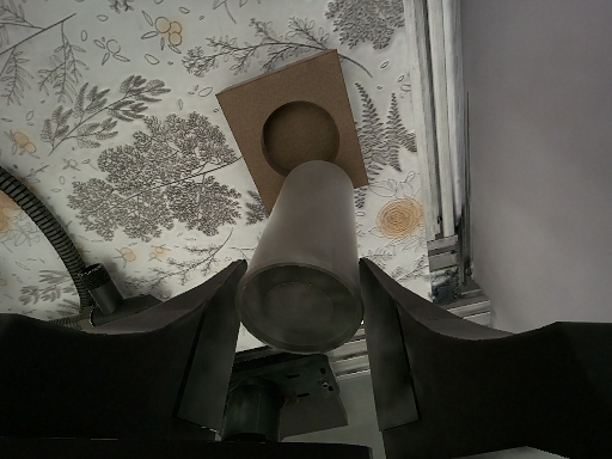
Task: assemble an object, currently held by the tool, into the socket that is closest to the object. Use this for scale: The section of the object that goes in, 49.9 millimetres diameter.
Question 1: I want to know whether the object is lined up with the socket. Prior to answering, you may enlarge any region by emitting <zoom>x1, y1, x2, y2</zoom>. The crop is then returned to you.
<zoom>140, 50, 470, 380</zoom>
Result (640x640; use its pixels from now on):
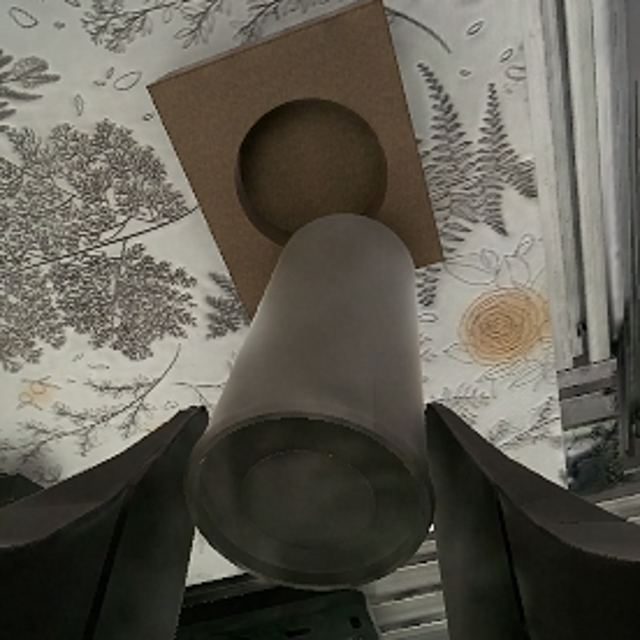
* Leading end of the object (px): (345, 278)
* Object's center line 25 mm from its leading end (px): (340, 310)
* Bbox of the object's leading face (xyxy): [278, 213, 414, 337]
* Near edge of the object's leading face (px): (338, 212)
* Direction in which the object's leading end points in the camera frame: [0.10, -0.51, 0.85]
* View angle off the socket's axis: 15°
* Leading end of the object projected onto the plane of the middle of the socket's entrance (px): (344, 270)
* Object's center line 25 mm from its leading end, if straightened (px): (350, 310)

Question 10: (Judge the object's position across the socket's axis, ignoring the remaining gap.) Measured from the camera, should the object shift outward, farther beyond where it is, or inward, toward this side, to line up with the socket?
Inward

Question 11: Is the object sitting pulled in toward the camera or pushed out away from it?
Pushed out away from the camera, 35 mm.

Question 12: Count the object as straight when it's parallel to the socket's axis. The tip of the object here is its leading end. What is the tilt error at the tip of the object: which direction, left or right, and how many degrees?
Right, 8°

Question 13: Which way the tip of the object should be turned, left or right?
It should be turned to the left.
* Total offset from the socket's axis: 36 mm
